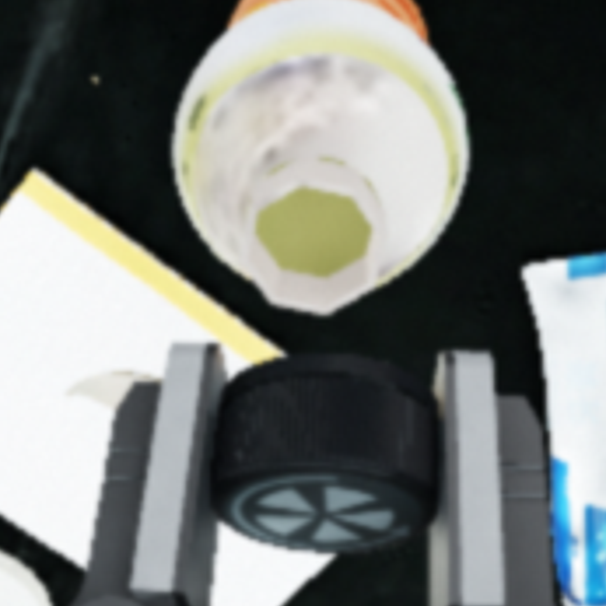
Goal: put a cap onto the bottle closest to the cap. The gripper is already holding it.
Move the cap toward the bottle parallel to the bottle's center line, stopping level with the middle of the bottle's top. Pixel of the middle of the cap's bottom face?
(331, 299)
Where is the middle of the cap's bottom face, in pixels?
(328, 411)
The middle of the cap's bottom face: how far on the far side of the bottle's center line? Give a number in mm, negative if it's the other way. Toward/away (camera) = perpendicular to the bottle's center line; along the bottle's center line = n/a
9.6
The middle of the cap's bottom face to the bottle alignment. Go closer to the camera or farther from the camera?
closer
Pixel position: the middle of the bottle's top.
(313, 248)
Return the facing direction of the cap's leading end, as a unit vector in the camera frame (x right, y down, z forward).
[0.05, -0.87, 0.49]
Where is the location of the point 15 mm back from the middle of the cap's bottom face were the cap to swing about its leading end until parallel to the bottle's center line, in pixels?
(327, 474)
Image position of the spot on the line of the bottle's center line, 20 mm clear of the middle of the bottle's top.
(309, 299)
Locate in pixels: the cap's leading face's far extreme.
(325, 460)
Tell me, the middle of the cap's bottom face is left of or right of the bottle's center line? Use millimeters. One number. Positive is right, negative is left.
3.6
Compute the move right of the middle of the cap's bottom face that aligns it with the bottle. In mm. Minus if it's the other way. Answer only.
-3.6
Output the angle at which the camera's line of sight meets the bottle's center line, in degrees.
23°
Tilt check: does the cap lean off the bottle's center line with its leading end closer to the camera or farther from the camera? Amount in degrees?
closer, 28°
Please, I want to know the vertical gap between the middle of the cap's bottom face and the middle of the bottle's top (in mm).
36.4 mm
